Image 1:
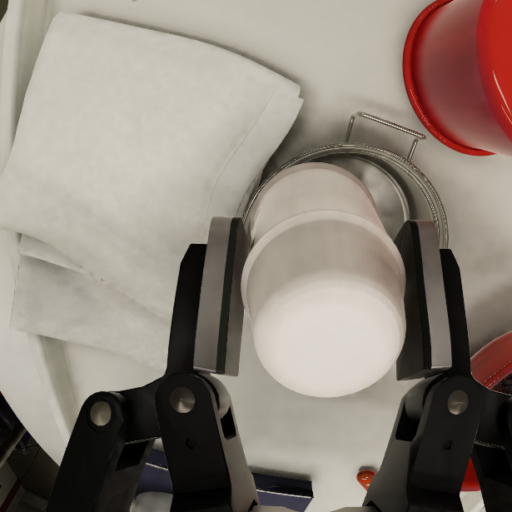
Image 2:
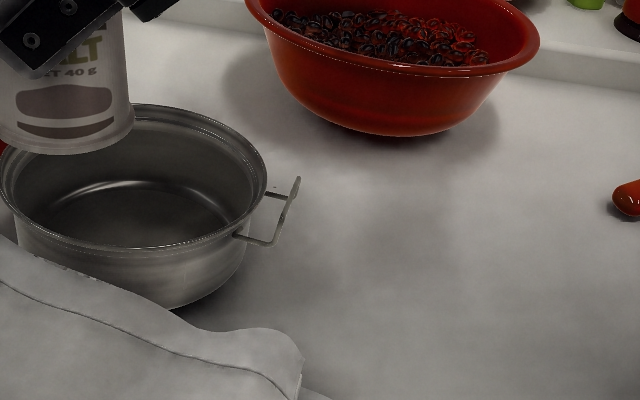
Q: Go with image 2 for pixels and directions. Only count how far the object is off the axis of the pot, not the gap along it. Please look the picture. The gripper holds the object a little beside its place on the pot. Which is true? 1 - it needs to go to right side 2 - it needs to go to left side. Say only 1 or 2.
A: 1
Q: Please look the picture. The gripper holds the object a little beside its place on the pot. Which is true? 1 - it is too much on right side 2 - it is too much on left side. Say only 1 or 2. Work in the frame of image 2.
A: 2
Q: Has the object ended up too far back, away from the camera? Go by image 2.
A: No
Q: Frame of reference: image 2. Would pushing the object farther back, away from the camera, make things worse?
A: No
